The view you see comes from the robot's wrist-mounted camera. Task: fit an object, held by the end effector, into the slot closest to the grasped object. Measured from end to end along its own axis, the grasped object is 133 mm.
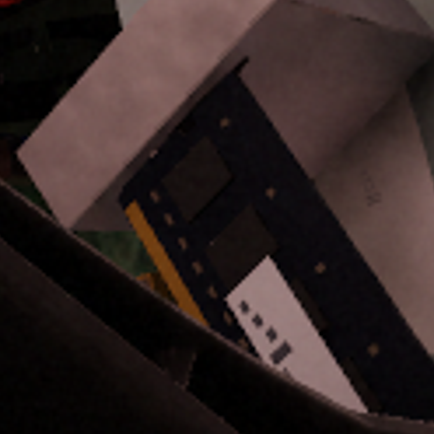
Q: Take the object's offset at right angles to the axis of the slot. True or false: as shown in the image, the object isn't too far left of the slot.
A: False

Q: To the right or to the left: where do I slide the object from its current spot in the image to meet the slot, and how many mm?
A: To the right, 2.7 mm

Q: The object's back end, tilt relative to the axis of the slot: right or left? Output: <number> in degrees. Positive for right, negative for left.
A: -3

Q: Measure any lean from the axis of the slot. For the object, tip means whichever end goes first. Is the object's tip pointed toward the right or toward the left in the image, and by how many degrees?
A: Toward the right, 3°

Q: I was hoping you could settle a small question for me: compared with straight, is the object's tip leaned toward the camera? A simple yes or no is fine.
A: No

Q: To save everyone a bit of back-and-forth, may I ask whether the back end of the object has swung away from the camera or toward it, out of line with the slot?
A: Toward
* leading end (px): (174, 134)
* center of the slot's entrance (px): (187, 123)
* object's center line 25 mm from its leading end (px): (250, 255)
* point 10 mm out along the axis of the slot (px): (220, 169)
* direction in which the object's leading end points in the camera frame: [-0.50, -0.68, 0.53]
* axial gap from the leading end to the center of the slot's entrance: 1.4 mm
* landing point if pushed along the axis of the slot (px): (170, 128)
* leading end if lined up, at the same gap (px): (192, 129)
